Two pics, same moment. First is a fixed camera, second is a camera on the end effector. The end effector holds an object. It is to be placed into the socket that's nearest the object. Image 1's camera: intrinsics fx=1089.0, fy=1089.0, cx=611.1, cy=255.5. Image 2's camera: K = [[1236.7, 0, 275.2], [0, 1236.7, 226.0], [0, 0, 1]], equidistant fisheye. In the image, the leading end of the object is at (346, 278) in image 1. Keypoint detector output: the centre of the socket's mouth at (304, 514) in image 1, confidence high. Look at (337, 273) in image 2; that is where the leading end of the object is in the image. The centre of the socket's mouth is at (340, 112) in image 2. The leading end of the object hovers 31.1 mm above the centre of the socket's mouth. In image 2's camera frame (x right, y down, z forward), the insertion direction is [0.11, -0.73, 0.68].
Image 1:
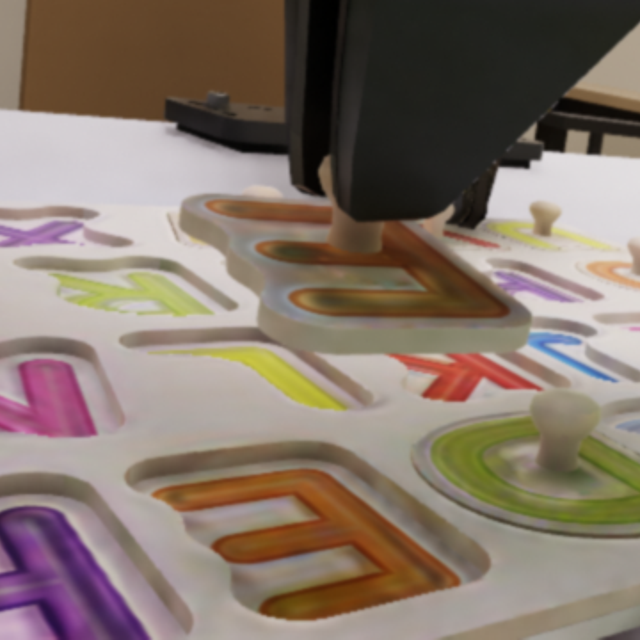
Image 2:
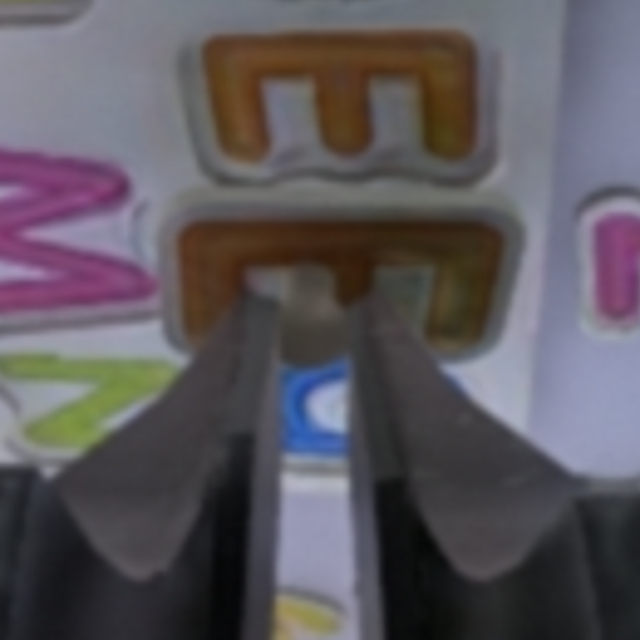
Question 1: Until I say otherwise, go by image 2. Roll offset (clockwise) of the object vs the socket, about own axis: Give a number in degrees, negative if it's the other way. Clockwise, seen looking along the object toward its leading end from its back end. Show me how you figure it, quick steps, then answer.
Across its leading end, its midline runs from (160, 270) to (511, 274)
Matched to the socket, that would run from (163, 287) to (513, 258)
So it's rolled about 8° clockwise
Answer: 8
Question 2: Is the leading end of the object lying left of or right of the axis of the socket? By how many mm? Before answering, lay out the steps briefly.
Leading end at (337, 273), socket at (340, 112)
Gap along the axis ≈ 31.1 mm
Pushed straight in, it lands at (353, 110)
Its miss has a component of 13.1 px right
Scale that way ≈ 6.93 px/mm
Offset = 13.1 / 6.93 = 1.9 mm
Answer: 1.9 mm right
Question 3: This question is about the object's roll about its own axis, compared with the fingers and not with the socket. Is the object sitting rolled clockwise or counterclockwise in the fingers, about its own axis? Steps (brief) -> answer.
Across its leading end, its midline runs from (160, 270) to (511, 274)
Square in the fingers, that would run from (161, 274) to (512, 271)
So it's rolled about 2° clockwise
Answer: Clockwise
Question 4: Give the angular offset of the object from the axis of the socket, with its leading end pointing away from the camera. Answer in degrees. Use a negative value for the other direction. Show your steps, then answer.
If it were straight, the object would be seen about 49° from end-on
It's seen about 49° from end-on
Its back end leans 49 - 49 = 0°
Answer: 0
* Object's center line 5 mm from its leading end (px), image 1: (353, 239)
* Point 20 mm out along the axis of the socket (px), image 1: (324, 362)
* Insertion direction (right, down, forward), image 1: [-0.17, 0.97, 0.17]
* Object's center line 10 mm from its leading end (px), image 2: (339, 335)
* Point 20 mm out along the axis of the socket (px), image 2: (329, 212)
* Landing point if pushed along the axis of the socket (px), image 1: (314, 520)
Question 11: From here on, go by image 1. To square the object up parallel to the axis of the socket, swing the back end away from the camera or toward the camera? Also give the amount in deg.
5° away
